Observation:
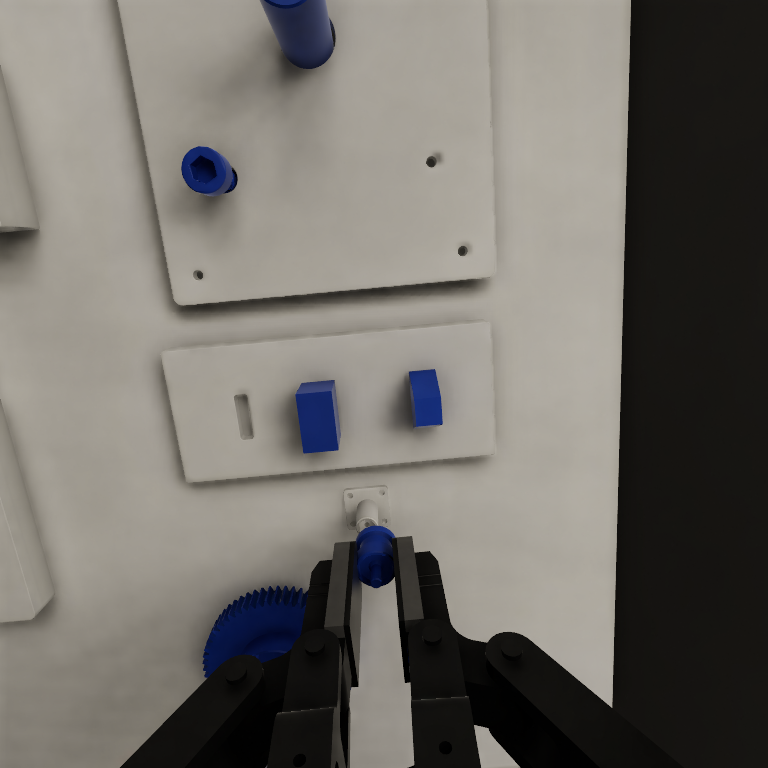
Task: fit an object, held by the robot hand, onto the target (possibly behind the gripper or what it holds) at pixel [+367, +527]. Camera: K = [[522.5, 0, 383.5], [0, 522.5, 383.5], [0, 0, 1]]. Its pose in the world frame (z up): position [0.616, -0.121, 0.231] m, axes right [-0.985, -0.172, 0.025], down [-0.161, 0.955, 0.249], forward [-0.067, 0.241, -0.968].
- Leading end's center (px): (376, 543)
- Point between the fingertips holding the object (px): (376, 576)
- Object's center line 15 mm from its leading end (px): (376, 569)
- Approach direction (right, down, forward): [-0.02, -0.25, 0.97]
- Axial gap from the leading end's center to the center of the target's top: 11 mm
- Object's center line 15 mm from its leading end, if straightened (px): (376, 568)
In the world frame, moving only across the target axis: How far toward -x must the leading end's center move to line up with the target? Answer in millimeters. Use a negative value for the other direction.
-3
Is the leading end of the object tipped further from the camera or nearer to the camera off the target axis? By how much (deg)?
Nearer, 1°
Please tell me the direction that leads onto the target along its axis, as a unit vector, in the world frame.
[0.00, 0.00, -1.00]
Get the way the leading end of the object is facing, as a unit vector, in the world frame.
[-0.01, -0.01, -1.00]
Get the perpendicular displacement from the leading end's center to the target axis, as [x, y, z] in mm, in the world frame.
[3.1, 0.7, 0.0]
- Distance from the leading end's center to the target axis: 3 mm
